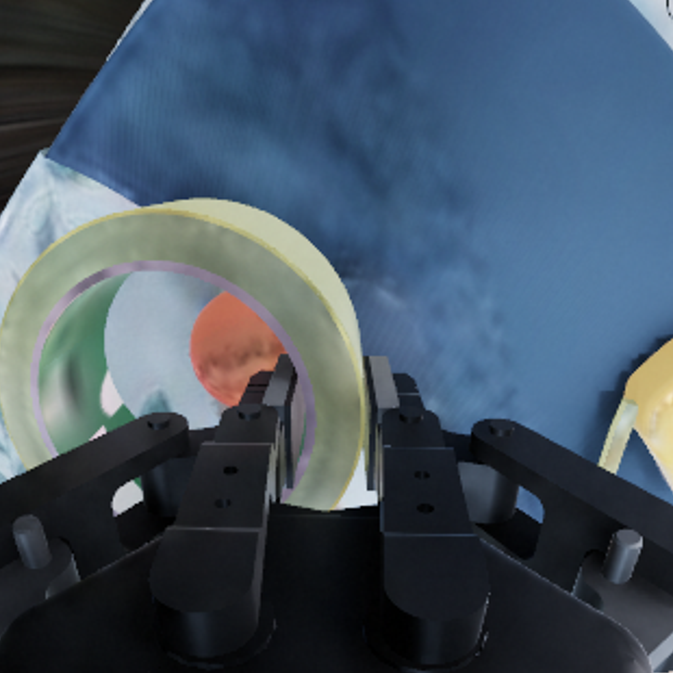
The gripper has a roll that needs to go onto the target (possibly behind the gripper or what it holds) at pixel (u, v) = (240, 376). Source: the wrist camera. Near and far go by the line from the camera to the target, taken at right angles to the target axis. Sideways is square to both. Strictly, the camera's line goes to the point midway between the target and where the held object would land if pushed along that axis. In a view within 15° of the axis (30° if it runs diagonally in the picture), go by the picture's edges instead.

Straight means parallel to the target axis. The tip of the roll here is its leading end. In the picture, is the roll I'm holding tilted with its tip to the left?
No
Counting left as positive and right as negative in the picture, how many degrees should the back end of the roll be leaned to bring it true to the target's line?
-3°
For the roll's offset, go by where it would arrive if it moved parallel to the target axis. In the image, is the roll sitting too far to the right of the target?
No
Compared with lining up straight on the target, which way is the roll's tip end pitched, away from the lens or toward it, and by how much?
Away from the lens, 6°
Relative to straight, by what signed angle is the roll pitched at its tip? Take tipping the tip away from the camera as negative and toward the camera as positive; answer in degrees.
-6°
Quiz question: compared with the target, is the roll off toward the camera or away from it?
Toward it
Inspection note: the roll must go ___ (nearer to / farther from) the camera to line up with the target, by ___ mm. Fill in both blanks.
Farther from, 6.0 mm
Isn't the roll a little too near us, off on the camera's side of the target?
Yes
